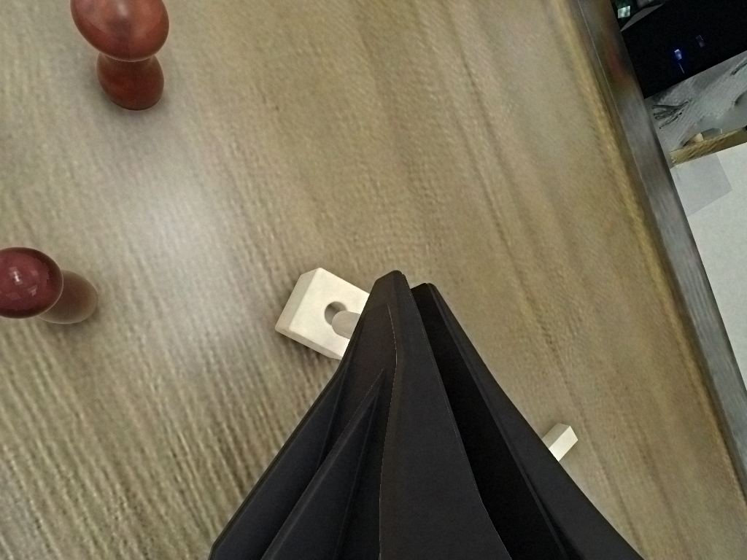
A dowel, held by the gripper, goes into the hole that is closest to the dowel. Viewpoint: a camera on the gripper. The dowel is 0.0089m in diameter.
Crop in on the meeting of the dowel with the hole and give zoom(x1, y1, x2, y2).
zoom(280, 260, 400, 380)
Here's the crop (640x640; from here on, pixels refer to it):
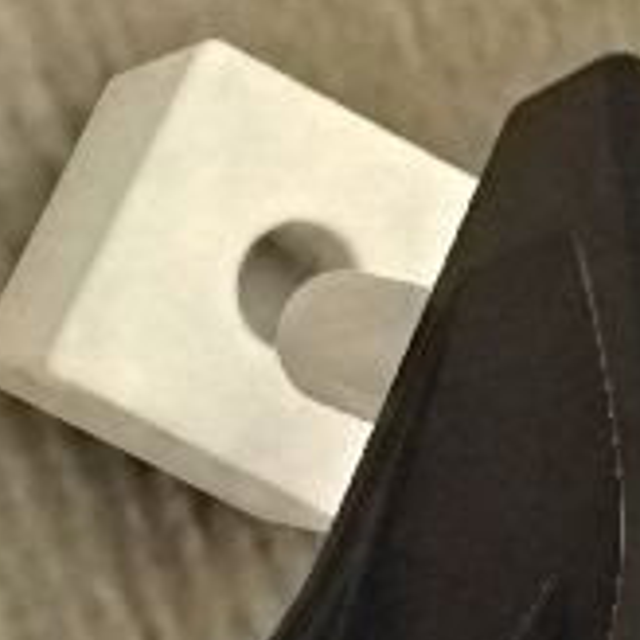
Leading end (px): [340, 337]
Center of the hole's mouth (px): [302, 287]
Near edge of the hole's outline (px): [237, 290]
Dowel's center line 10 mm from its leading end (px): [390, 352]
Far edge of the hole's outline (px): [365, 284]
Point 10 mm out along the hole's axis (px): [347, 283]
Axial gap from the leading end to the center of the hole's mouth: 27.5 mm
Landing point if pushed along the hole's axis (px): [214, 340]
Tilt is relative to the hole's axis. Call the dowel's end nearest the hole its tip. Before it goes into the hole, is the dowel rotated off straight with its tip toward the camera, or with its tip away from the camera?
It's rotated with its tip away from the camera.
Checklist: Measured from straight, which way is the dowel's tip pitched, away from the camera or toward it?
The tip is pitched 3° away from the camera.
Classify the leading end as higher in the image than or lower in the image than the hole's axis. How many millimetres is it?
3.6 mm lower
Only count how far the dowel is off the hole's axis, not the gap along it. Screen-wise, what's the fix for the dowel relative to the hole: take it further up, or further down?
Take it further up on the screen.
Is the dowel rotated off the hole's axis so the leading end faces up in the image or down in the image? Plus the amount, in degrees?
6 degrees up
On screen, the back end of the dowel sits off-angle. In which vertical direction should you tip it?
Up
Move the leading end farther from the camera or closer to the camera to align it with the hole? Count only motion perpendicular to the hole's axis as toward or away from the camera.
Farther
